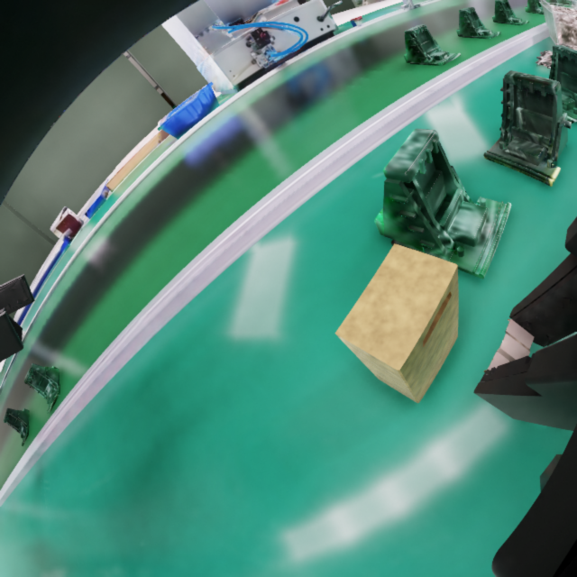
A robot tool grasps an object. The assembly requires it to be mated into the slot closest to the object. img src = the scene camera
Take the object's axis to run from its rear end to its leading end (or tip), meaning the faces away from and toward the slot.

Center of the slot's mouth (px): (437, 317)
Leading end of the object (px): (499, 343)
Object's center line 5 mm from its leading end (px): (511, 352)
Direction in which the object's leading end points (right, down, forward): [-0.78, -0.53, 0.33]
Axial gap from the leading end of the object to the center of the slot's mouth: 20.9 mm
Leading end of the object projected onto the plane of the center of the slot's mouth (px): (437, 315)
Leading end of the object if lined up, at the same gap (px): (498, 345)

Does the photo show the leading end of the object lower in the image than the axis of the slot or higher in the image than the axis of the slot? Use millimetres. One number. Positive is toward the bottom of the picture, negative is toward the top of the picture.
-0.5

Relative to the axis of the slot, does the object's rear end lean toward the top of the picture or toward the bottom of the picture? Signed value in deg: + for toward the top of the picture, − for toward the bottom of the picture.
-9

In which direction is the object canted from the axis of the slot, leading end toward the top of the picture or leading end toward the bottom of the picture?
Up

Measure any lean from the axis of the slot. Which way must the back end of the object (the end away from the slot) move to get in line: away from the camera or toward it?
Toward it

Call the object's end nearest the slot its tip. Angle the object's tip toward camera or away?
away
